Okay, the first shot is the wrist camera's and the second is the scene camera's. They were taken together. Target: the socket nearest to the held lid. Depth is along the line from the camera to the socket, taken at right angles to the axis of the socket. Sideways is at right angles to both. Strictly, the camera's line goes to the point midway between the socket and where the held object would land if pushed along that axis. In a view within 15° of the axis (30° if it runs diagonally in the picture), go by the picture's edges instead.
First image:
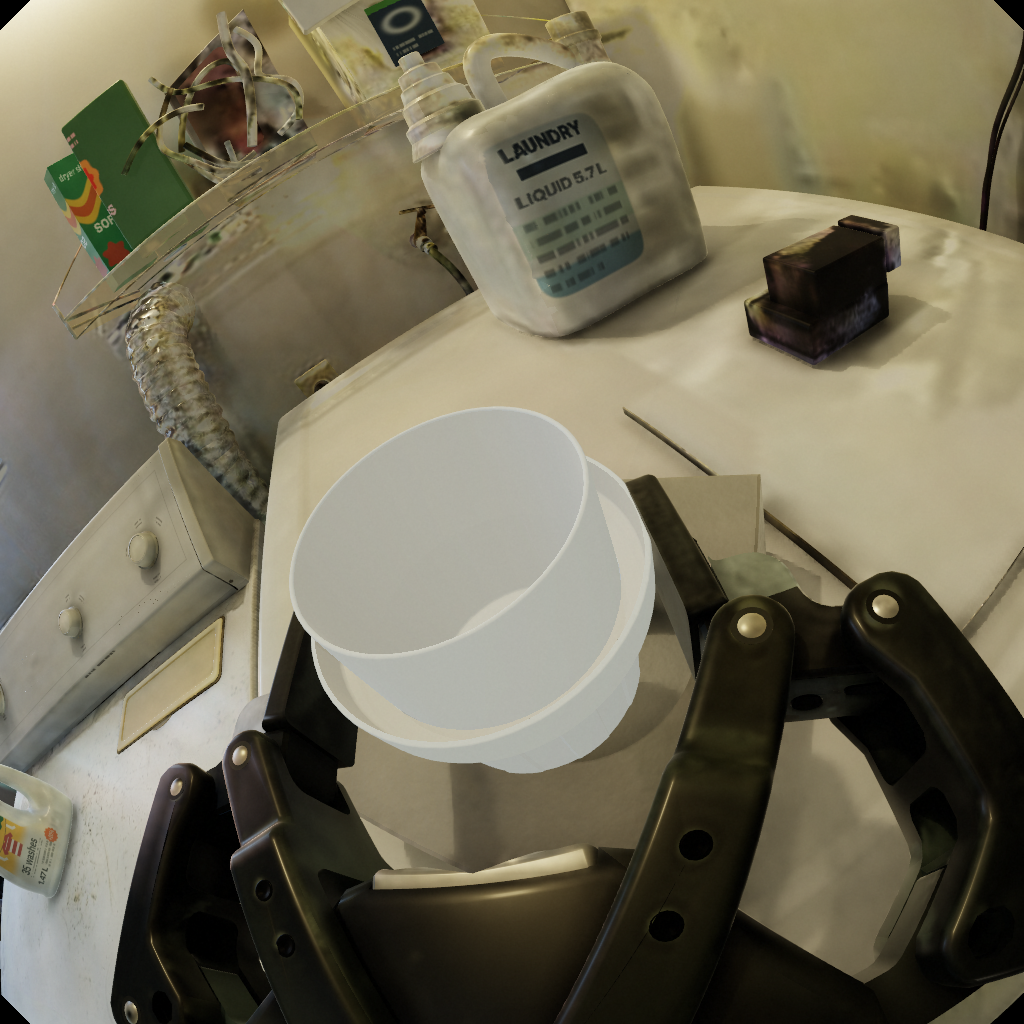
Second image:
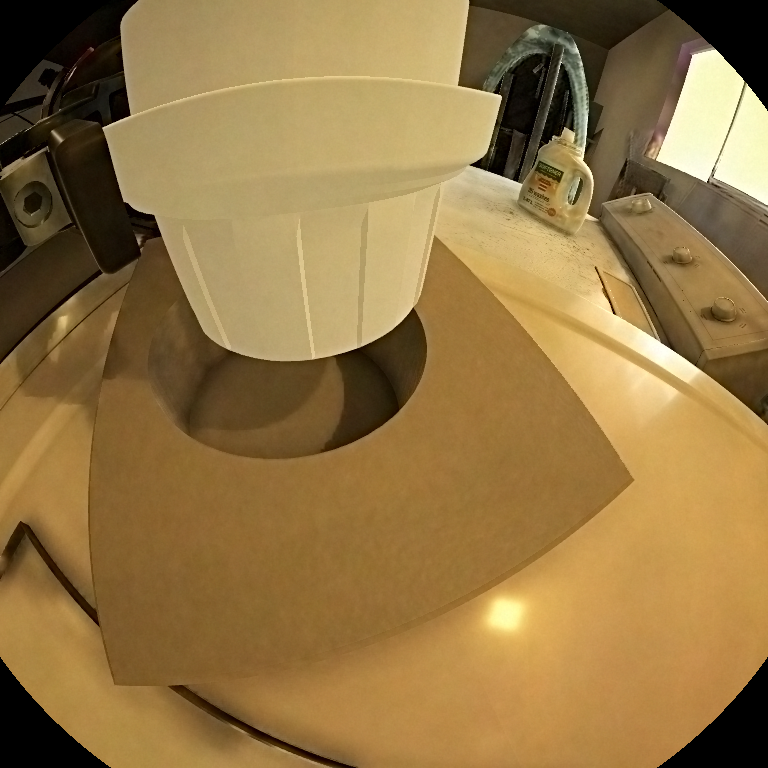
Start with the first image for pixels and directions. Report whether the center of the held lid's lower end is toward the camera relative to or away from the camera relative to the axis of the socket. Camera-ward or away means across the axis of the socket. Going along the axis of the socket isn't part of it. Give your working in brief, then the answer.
The first image: bottom at x=533, y=671, socket at x=577, y=646
The second image: bottom at x=305, y=276, socket at x=284, y=325
Let g be the gap along the axis, d the offset away from the first image's camera, and s the offset to the right in the first image
s ≈ -13.6 mm
In the first image it looks 1.3 mm out along the axis: 0.55 g + 0.83 d + 0.07 s = 1.3
In the second image it looks 12.1 mm out along the axis: 0.75 g - 0.33 d - 0.57 s = 12.1
Solving: g = 5.4 mm, d = -0.9 mm
So: toward

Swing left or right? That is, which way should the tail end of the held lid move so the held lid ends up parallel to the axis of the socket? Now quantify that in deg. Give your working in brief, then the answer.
Bottom at x=533, y=671
50 mm back along its center line: x=457, y=560
If it were straight, that would be at x=435, y=562
The difference has a component of 19.8 px right
At about 5.1 px/mm, that's 19.8 / 5.1 = 3.9 mm
Its tail end leans asin(3.9 / 50) = 4° that way, so its bottom points left
So: 4° left

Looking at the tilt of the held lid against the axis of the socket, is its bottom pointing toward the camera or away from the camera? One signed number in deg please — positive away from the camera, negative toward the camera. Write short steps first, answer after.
Bottom at x=533, y=671
50 mm back along its center line: x=457, y=560
If it were straight, that would be at x=435, y=562
The difference has a component of 10.6 px toward the camera
At about 3.24 px/mm, that's 10.6 / 3.24 = 3.3 mm
Its tail end leans asin(3.3 / 50) = 4° that way, so its bottom points away from the camera
So: 4

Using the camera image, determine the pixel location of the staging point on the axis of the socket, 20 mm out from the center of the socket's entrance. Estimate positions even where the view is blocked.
x=551, y=610

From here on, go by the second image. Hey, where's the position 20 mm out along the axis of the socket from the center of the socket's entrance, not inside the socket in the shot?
x=280, y=249

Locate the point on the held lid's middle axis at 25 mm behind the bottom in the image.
x=297, y=182

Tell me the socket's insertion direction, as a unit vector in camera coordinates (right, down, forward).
[-0.16, 0.62, 0.77]

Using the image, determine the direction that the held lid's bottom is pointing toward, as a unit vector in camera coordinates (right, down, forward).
[-0.07, 0.58, 0.81]

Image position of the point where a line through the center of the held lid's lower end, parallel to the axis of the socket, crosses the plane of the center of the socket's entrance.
x=305, y=293

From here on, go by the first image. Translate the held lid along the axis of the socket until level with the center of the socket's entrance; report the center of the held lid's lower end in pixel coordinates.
x=540, y=679
